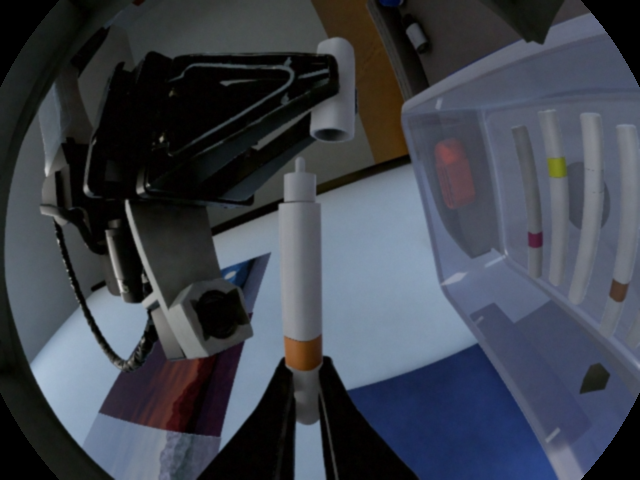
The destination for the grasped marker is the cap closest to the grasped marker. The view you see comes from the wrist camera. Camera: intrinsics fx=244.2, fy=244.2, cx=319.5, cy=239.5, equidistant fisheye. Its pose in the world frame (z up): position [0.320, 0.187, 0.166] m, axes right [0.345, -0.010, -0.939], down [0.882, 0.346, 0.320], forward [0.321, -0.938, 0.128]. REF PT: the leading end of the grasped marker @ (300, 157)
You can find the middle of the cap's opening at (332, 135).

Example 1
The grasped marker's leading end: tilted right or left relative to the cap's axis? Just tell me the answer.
Left
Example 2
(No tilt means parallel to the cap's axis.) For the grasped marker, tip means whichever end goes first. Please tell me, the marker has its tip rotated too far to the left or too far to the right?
Too far to the left.
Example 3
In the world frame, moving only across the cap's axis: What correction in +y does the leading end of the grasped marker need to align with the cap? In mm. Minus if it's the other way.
6
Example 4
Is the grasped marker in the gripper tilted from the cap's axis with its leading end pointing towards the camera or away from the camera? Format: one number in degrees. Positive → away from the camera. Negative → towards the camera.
-1.0
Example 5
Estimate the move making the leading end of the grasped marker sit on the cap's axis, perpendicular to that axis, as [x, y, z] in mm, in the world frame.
[2.2, 6.1, -9.9]
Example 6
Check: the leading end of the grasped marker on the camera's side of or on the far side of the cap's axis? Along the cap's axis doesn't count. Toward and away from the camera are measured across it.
Far side
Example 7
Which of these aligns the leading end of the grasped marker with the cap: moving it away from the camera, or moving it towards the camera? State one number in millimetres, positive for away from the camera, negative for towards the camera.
-7
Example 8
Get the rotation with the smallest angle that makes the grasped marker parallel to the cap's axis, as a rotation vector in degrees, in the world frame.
[1, -4, 1]
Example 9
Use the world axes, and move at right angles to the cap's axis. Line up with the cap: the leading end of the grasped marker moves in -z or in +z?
-z
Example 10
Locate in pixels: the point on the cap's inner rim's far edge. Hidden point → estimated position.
(330, 141)
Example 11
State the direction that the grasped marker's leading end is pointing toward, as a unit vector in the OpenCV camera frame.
[-0.01, -1.00, -0.08]
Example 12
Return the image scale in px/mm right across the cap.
3.2
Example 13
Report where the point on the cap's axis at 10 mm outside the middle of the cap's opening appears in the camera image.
(330, 165)
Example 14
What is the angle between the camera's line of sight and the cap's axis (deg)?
68.7°
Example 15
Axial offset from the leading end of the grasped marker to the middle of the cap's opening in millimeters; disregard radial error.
6 mm
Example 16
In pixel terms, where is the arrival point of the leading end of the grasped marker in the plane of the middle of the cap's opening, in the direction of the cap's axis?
(301, 140)
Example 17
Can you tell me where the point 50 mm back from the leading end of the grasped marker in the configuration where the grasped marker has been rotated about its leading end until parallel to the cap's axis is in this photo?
(292, 306)
